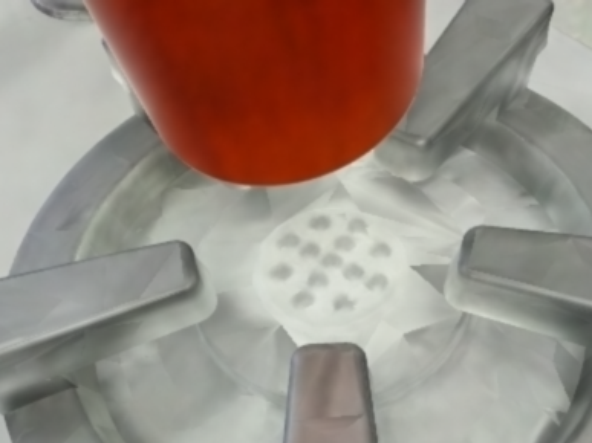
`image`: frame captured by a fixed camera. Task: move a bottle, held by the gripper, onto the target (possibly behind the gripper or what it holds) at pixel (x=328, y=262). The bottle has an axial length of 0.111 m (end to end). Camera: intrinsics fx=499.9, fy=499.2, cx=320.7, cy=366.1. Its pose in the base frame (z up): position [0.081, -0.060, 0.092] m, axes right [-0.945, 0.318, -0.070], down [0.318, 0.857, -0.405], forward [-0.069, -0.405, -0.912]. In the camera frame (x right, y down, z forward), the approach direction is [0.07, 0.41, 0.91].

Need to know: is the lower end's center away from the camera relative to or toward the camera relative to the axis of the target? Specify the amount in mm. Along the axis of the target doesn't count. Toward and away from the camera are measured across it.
away, 4.2 mm

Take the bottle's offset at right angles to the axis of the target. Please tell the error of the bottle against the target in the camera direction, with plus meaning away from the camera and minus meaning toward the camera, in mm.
+4.2 mm

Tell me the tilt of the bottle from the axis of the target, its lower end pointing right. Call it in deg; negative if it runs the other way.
4

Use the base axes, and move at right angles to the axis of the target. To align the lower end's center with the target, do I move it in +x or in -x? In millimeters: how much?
-x, 2.4 mm

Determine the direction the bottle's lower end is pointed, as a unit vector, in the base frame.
[-0.09, -0.06, -0.99]

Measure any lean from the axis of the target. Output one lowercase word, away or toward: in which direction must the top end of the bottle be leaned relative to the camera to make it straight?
away

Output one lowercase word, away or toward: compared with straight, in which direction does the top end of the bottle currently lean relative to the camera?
toward

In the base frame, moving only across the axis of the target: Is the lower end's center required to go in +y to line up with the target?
yes
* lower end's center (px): (284, 78)
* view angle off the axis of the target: 36 degrees
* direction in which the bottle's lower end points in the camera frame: [0.14, 0.32, 0.94]
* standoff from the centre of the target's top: 35.7 mm
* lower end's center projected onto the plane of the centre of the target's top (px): (309, 247)
